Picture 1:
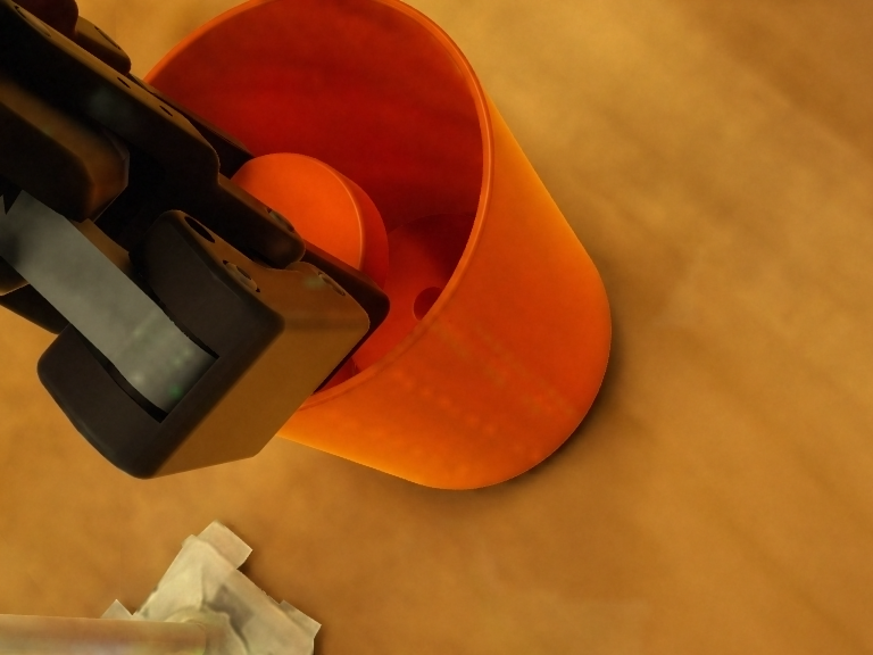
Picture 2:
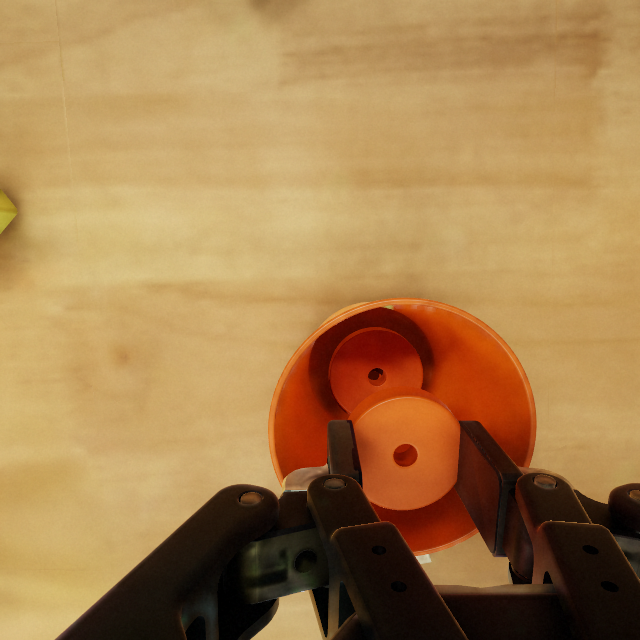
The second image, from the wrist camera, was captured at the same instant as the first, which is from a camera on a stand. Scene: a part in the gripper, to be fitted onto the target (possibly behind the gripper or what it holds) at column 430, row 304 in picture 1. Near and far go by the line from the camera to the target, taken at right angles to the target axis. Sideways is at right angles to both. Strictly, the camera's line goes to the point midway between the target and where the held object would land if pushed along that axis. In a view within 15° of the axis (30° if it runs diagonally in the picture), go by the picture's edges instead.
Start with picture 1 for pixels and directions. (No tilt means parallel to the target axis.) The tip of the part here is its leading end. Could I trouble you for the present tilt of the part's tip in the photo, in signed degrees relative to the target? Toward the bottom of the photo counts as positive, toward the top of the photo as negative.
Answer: -3.6°
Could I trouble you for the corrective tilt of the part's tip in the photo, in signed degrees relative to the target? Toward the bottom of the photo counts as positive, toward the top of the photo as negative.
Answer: +3.6°
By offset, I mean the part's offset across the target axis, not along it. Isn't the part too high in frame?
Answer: No
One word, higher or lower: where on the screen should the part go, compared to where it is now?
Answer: higher
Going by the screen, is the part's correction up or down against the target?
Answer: The correction is up on the screen.
